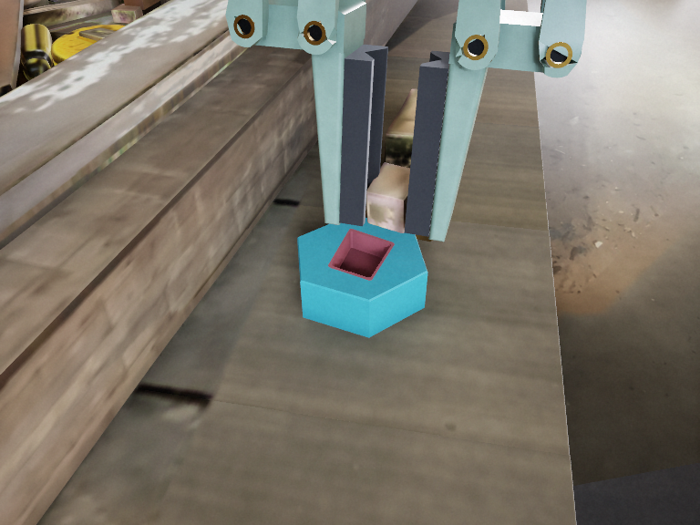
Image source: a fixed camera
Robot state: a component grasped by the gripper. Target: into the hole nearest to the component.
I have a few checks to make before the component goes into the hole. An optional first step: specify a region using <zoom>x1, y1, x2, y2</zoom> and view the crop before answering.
<zoom>280, 90, 510, 320</zoom>
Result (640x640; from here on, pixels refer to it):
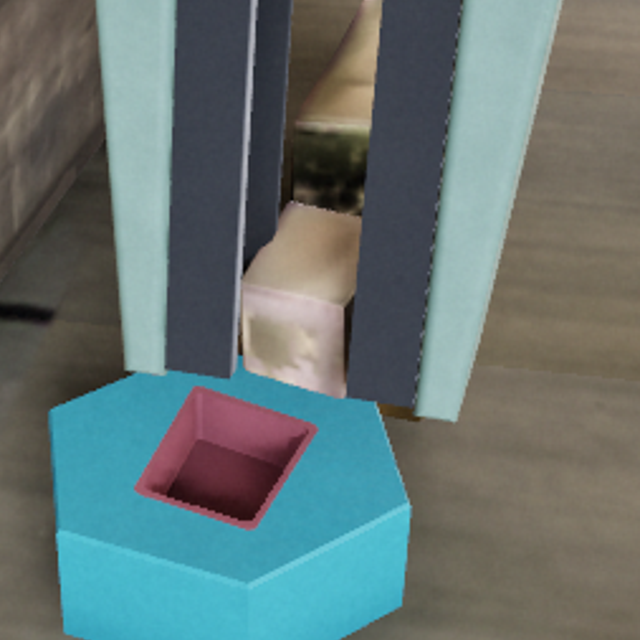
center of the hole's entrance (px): x=222, y=454
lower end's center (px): x=315, y=339
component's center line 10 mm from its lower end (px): x=319, y=268
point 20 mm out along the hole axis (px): x=223, y=319
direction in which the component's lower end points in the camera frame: [0.01, 0.76, 0.65]
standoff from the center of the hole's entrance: 16.2 mm
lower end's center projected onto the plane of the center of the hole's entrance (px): x=311, y=446
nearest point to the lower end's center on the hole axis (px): x=223, y=346
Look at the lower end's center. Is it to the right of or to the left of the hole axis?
right
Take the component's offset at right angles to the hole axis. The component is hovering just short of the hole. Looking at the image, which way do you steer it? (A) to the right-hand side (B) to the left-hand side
B
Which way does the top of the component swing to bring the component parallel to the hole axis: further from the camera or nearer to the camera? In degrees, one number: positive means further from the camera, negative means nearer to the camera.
2
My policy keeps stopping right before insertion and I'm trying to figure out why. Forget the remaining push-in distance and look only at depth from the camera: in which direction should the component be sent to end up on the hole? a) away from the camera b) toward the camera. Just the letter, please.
b
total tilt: 2 degrees
